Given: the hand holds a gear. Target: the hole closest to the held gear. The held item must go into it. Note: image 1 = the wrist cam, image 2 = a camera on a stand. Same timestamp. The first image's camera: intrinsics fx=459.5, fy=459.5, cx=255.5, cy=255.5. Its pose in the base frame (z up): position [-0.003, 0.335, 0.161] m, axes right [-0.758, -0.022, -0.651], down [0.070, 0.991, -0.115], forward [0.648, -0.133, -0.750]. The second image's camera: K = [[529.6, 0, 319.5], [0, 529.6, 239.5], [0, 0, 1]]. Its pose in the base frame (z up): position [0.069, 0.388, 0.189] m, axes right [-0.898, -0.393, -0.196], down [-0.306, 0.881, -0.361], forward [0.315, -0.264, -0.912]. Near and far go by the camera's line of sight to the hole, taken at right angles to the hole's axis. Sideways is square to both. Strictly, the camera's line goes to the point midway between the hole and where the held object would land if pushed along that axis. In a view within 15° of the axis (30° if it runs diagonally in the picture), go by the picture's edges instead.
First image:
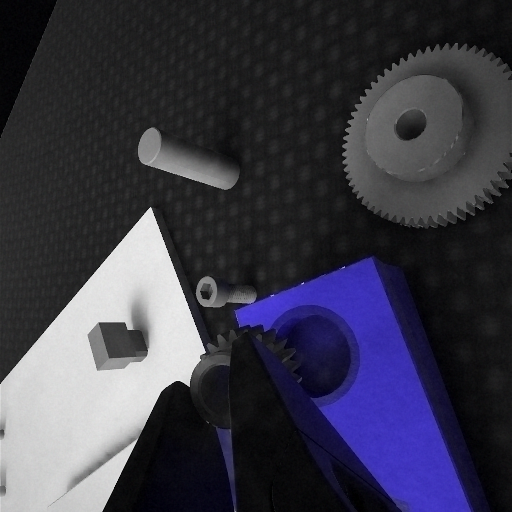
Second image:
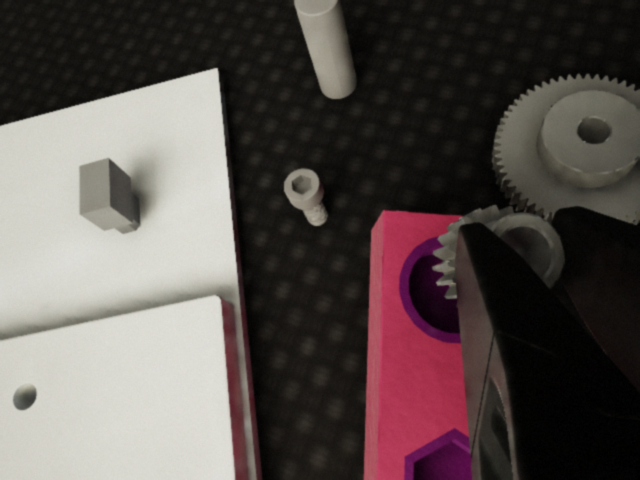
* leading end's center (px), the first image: (257,370)
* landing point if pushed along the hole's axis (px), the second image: (439,288)
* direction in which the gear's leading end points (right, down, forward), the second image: [-0.09, 0.14, 0.99]
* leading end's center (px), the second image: (481,264)
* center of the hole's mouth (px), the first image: (309,355)
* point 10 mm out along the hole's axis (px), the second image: (465,281)
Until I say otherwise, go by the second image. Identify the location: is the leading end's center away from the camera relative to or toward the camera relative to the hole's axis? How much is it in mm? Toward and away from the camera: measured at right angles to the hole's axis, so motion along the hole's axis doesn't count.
toward, 3 mm
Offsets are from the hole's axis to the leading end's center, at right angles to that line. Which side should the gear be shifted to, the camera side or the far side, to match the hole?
The far side, 3 mm.
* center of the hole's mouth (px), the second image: (453,287)
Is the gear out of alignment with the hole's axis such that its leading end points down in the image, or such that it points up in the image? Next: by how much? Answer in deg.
up, 7°
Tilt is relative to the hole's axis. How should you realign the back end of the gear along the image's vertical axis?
Tilt it up
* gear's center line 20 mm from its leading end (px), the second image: (524,254)
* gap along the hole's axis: 32 mm
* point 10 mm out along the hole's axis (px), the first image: (299,357)
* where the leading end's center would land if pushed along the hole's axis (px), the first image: (298,360)
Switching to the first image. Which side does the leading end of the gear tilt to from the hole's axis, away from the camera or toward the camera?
away
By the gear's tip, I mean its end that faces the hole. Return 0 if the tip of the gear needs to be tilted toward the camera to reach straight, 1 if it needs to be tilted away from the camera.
0
